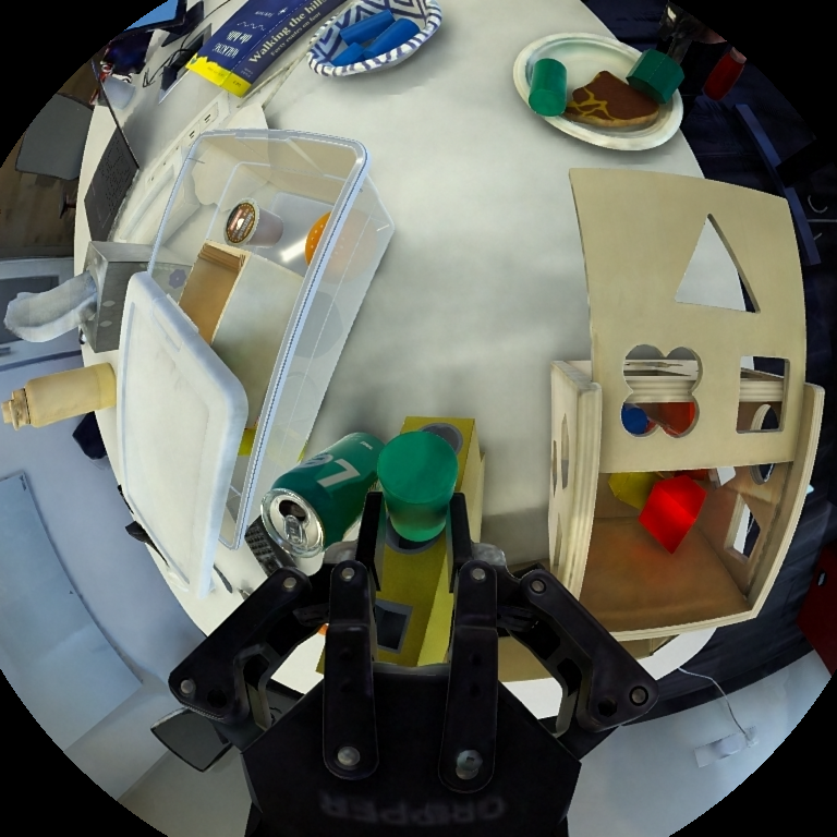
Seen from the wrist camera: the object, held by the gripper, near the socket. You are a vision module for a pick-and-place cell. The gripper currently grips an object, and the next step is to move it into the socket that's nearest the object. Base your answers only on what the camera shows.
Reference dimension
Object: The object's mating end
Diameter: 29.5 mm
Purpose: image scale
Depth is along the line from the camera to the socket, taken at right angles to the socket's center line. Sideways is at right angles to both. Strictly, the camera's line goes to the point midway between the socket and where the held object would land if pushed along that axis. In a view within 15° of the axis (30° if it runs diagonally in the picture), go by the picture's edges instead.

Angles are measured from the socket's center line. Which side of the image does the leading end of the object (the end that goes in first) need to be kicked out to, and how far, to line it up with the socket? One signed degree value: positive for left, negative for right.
-6°

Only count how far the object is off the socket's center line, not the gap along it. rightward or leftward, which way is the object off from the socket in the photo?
rightward

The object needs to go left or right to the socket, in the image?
Left

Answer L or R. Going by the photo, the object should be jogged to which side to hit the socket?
L

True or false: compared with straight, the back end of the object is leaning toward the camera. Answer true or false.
true

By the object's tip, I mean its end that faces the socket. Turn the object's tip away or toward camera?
toward

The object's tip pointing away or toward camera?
away
